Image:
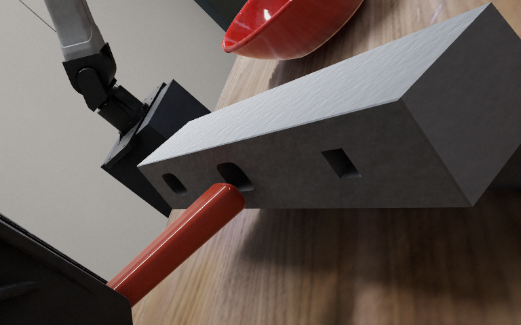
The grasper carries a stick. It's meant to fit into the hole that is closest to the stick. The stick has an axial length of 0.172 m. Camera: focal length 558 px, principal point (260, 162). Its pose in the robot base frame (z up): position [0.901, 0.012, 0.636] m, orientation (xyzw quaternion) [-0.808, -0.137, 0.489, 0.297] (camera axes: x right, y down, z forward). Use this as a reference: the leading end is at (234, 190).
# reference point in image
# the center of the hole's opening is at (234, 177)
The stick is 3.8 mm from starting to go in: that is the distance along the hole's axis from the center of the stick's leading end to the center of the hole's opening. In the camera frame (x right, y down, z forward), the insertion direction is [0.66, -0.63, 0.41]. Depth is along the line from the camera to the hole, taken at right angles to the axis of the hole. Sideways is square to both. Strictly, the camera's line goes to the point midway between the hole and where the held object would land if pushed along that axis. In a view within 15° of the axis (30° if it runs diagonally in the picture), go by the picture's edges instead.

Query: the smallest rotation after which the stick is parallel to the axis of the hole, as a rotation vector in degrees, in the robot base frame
[0, 1, 5]
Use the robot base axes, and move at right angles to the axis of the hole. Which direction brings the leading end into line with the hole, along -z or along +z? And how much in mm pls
+z, 4.0 mm
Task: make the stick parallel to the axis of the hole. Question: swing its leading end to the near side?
No
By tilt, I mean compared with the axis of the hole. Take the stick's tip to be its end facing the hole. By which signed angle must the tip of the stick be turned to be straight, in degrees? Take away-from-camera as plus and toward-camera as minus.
+5°
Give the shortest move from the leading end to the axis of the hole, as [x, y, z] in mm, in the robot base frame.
[-0.3, 0.9, 4.0]
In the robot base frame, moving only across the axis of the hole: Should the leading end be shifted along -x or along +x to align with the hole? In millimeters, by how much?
-x, 0.3 mm
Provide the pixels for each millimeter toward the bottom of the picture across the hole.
2.5
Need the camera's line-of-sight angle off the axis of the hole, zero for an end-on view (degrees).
69°
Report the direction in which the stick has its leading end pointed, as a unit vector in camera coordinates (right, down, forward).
[0.69, -0.64, 0.33]
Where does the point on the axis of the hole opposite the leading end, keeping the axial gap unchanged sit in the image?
(228, 183)
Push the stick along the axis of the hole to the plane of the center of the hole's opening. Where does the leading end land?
(240, 184)
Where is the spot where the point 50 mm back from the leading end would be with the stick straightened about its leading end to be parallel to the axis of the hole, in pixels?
(142, 279)
